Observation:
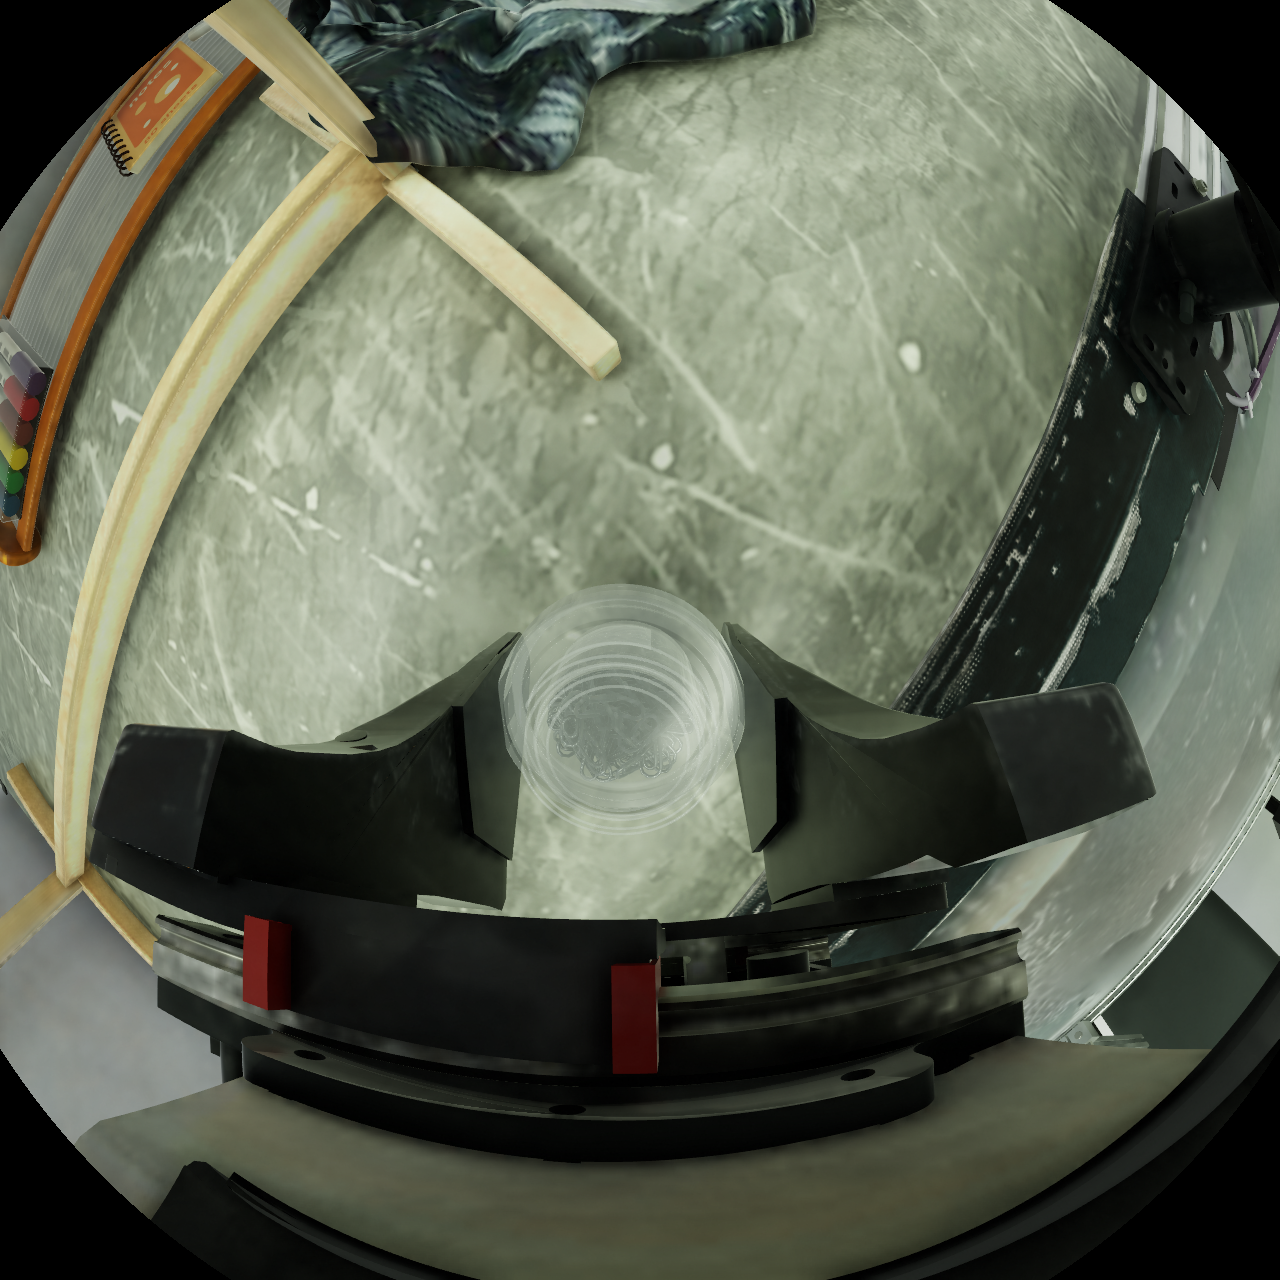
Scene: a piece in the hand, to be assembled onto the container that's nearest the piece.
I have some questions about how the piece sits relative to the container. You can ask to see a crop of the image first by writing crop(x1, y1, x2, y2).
crop(390, 420, 860, 890)
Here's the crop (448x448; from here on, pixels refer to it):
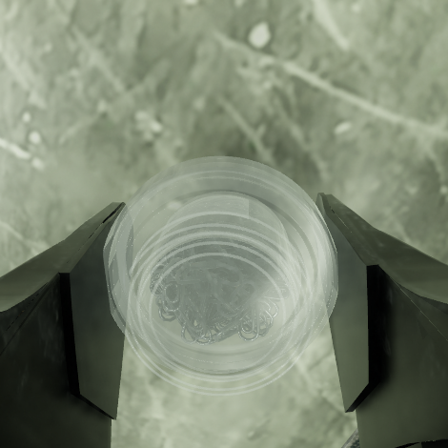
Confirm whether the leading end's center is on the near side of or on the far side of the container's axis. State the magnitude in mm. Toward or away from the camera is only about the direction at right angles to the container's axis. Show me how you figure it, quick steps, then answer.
Leading end at (220, 264), container at (216, 318)
Gap along the axis ≈ 10.8 mm
Pushed straight on, it lands at (222, 250)
Its miss has a component of 67.9 px to the near side
Scale that way ≈ 3.11 px/mm
Offset = 67.9 / 3.11 = 21.8 mm
Answer: 21.8 mm to the near side
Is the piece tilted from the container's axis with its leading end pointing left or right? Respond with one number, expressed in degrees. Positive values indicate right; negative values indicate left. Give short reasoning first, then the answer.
Leading end at (220, 264)
10 mm back along its center line: (219, 282)
If it were straight, that would be at (219, 280)
The difference has a component of 0.7 px right
At about 4.09 px/mm, that's 0.7 / 4.09 = 0.2 mm
Its tail end leans asin(0.2 / 10) = 1° that way, so its leading end points left
Answer: -1
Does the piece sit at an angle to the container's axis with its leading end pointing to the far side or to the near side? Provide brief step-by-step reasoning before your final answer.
Leading end at (220, 264)
10 mm back along its center line: (219, 282)
If it were straight, that would be at (219, 280)
The difference has a component of 2.0 px to the far side
At about 3.71 px/mm, that's 2.0 / 3.71 = 0.5 mm
Its tail end leans asin(0.5 / 10) = 3° that way, so its leading end points to the near side
Answer: near side
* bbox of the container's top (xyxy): [137, 242, 297, 383]
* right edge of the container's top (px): (297, 326)
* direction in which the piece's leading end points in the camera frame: [0.00, -0.33, 0.94]
